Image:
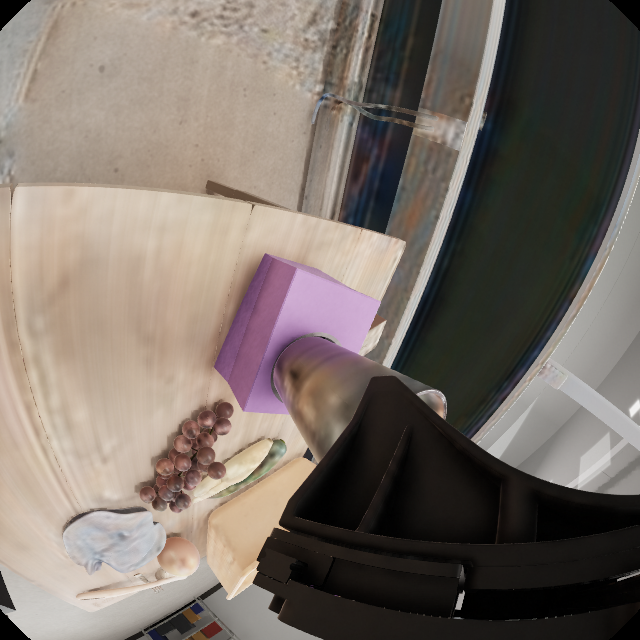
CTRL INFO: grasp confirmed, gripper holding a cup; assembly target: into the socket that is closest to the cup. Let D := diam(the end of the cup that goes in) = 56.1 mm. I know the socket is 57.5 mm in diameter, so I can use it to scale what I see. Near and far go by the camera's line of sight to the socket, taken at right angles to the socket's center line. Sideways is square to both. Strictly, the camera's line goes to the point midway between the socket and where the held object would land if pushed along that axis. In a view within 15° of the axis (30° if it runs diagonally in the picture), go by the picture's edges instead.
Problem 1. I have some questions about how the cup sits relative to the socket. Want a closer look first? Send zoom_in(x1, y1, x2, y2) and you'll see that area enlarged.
zoom_in(200, 280, 370, 450)
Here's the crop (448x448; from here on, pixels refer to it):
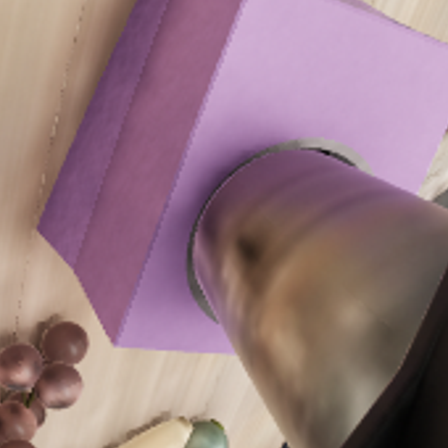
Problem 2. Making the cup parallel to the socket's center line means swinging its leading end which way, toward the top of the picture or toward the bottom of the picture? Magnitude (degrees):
Up, 1°
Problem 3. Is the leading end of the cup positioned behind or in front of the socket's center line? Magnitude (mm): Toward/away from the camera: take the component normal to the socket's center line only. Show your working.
Leading end at [274, 231], socket at [289, 241]
Gap along the axis ≈ 3.1 mm
Pushed straight in, it lands at [269, 226]
Its miss has a component of 24.6 px toward the viewer
Scale that way ≈ 2.65 px/mm
Offset = 24.6 / 2.65 = 9.3 mm
=> In front, 9.3 mm
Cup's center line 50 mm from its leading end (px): [381, 330]
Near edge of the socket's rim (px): [231, 183]
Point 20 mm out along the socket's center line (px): [325, 276]
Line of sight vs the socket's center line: 43°
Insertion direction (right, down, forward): [-0.51, -0.34, 0.79]
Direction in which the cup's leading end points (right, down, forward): [-0.53, -0.34, 0.78]
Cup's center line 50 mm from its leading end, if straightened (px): [377, 331]
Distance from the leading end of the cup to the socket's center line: 9.3 mm
